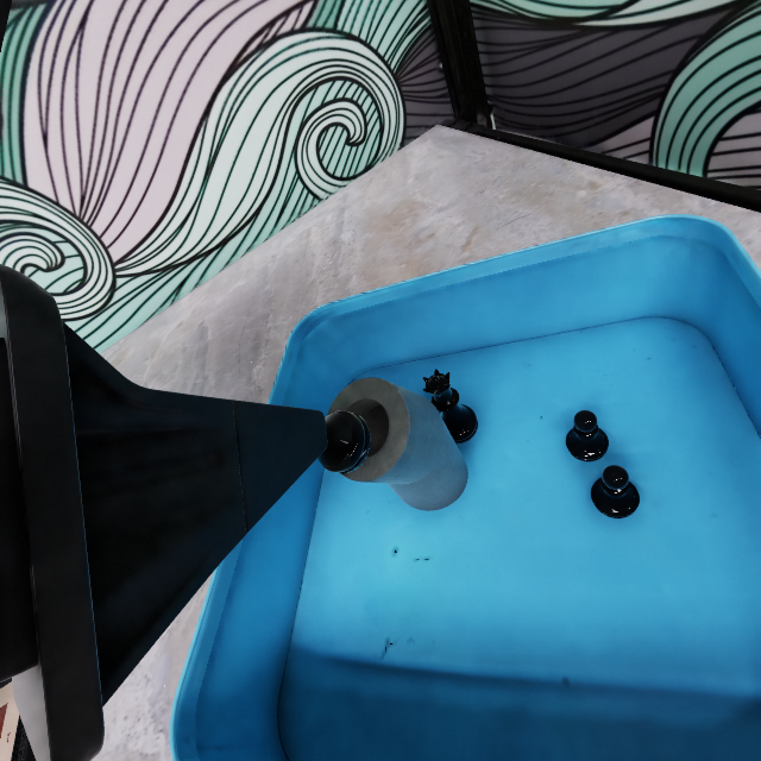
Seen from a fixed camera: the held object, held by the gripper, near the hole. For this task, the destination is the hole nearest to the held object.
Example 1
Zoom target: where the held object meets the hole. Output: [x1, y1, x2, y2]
[290, 370, 460, 540]
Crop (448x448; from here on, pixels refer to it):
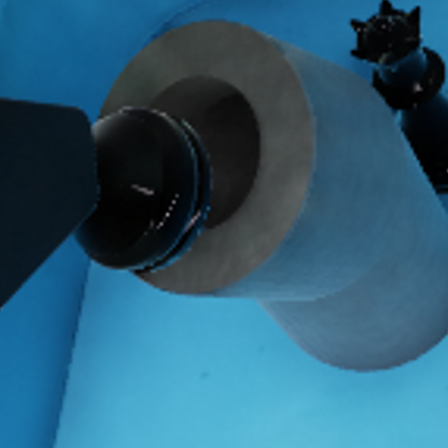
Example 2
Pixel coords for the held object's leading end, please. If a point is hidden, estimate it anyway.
(155, 193)
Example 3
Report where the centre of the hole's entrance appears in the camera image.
(193, 153)
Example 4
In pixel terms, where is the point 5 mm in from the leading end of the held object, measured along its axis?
(126, 186)
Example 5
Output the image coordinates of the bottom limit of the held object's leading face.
(138, 271)
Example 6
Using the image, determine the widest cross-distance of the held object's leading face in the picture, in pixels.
160 px
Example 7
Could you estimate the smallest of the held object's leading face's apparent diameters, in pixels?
110 px
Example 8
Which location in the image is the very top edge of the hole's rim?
(209, 75)
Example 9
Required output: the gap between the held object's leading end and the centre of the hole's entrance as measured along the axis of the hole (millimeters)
10.6 mm
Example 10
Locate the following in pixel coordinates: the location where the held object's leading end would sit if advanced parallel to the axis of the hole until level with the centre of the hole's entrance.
(204, 201)
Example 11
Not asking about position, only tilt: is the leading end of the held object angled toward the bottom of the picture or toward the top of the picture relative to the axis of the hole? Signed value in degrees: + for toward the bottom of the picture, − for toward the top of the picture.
1
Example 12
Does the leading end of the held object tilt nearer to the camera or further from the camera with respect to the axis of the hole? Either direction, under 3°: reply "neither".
Nearer
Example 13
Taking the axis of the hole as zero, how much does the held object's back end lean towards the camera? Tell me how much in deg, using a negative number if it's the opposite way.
-8
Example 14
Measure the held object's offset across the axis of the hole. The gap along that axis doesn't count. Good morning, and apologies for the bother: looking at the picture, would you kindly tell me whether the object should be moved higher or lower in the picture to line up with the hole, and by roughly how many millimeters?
Higher, by 5.9 mm
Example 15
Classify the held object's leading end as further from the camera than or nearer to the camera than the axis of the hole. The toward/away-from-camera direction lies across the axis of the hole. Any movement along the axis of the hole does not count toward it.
Nearer
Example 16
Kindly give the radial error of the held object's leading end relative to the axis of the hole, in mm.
6.8 mm
